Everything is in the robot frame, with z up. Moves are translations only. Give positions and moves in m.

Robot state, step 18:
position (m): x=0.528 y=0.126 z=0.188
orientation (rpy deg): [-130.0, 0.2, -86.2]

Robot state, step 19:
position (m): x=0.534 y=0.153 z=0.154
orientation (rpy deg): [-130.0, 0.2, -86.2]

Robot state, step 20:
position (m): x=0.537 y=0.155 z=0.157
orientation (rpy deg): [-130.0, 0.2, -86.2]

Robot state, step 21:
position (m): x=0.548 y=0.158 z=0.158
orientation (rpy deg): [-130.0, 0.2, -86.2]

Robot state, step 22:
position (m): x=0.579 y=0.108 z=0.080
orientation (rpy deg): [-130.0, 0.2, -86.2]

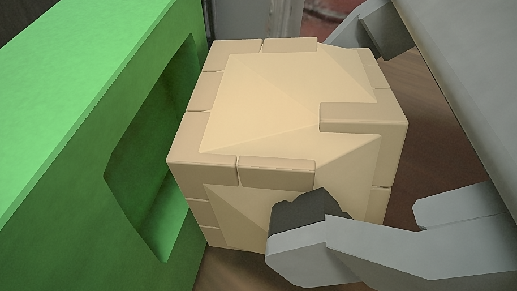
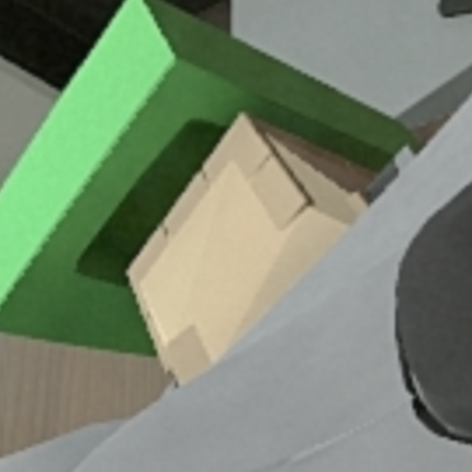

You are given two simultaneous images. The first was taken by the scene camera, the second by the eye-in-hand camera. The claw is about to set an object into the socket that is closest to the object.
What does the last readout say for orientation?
[-130.0, 0.2, -86.2]
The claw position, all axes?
x=0.579 y=0.108 z=0.080
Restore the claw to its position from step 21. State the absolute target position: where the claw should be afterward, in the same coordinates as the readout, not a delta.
x=0.548 y=0.158 z=0.158
